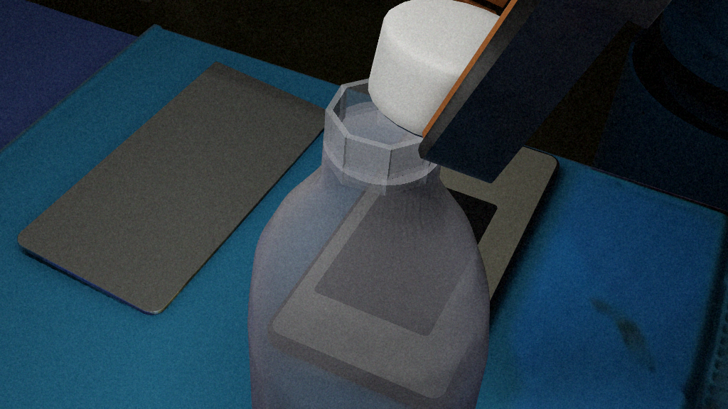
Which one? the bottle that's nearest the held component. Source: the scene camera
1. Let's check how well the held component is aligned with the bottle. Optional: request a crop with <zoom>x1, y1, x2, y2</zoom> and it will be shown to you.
<zoom>250, 0, 610, 360</zoom>
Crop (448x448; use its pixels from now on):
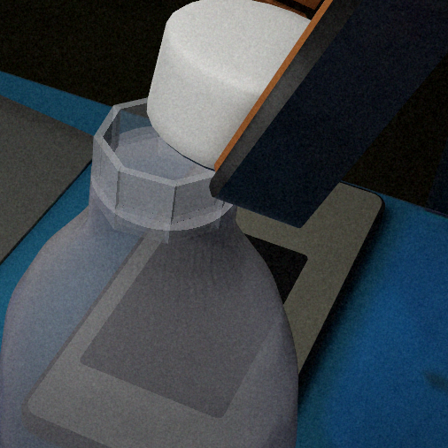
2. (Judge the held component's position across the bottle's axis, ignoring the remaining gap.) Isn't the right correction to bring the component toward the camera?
No
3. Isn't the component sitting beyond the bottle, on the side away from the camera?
No
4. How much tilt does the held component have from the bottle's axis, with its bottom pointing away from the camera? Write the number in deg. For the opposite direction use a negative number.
-5
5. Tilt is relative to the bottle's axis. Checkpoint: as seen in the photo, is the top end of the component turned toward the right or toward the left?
right
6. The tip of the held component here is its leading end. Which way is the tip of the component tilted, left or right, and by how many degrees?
Left, 8 degrees
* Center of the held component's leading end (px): (235, 129)
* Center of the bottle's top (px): (169, 137)
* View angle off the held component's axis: 59°
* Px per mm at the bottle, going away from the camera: 3.7
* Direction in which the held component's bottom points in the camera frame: [-0.20, 0.76, 0.62]
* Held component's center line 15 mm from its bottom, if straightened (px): (247, 50)
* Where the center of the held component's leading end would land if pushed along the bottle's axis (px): (233, 148)
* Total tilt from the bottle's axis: 10°
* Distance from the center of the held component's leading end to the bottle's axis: 1.07 cm
